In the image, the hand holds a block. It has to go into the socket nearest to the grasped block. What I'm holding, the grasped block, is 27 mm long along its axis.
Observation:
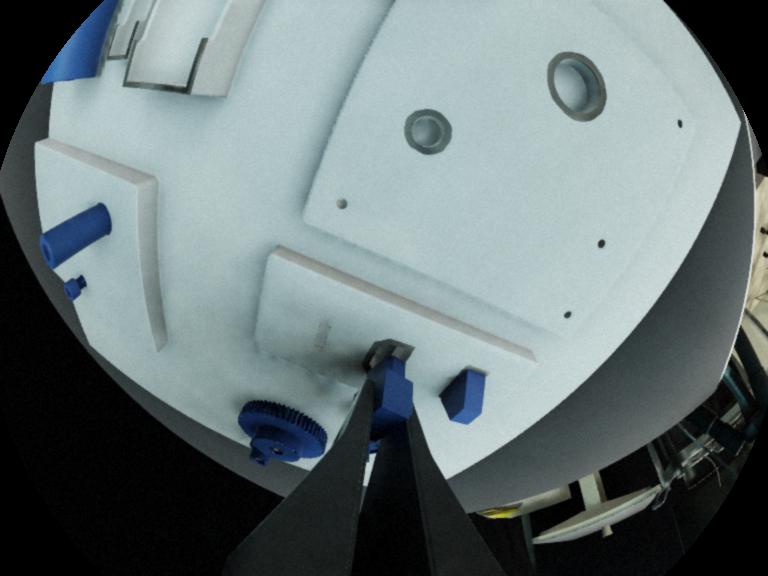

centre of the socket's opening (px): (385, 360)
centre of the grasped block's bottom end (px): (384, 368)
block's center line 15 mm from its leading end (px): (381, 398)
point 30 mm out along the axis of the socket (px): (376, 424)
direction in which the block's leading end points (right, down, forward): [0.09, -0.50, 0.86]
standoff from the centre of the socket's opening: 3 mm
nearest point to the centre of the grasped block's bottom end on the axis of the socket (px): (384, 365)
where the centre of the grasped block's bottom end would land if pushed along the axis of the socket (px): (385, 363)
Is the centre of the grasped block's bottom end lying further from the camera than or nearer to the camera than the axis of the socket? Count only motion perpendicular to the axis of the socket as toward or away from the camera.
further
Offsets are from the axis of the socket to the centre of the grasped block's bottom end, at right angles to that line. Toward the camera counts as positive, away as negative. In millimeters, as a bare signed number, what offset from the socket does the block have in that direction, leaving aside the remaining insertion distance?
-2
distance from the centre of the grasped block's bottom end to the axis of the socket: 2 mm
